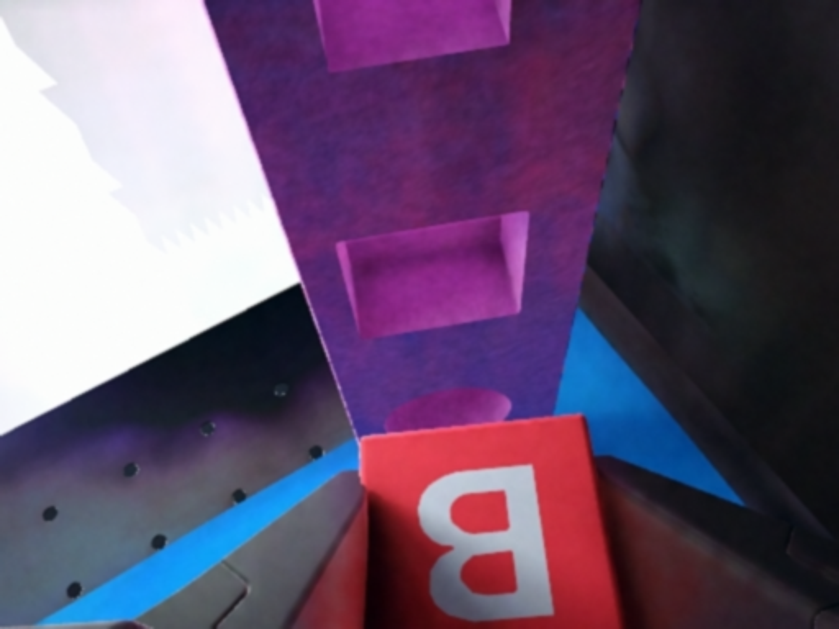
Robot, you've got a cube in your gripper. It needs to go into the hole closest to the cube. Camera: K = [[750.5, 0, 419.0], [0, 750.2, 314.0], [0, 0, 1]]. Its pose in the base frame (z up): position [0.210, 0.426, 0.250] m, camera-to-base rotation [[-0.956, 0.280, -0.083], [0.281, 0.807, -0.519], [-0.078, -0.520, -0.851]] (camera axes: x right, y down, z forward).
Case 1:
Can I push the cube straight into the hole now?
No. Swing the cube's rear end 6 degrees to the right, pivoting on its leading end. Roll it 3 degrees clockwise, as seen from its rear end. Move the cube 4.0 mm away from the viewer. Then push it straight in.

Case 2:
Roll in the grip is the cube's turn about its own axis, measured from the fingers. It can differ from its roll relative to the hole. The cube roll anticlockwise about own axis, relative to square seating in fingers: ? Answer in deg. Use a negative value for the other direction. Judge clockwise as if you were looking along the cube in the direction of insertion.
6

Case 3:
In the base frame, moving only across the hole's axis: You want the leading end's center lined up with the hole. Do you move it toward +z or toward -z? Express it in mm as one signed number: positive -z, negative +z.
4.0

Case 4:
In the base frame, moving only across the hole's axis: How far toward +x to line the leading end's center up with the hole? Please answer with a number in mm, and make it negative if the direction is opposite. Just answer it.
0.2

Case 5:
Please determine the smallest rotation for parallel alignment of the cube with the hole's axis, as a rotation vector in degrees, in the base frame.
[1, 0, 5]

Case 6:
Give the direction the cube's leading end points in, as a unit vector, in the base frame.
[-0.22, -0.97, 0.01]
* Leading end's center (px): (477, 461)
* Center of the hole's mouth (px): (436, 281)
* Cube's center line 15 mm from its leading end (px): (488, 566)
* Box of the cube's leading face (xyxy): [358, 410, 586, 501]
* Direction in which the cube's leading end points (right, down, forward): [-0.06, -0.85, 0.52]
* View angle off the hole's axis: 56 degrees
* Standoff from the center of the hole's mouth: 35.4 mm
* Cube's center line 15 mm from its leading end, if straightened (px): (498, 564)
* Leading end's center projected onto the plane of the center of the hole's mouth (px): (436, 268)
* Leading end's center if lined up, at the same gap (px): (476, 471)
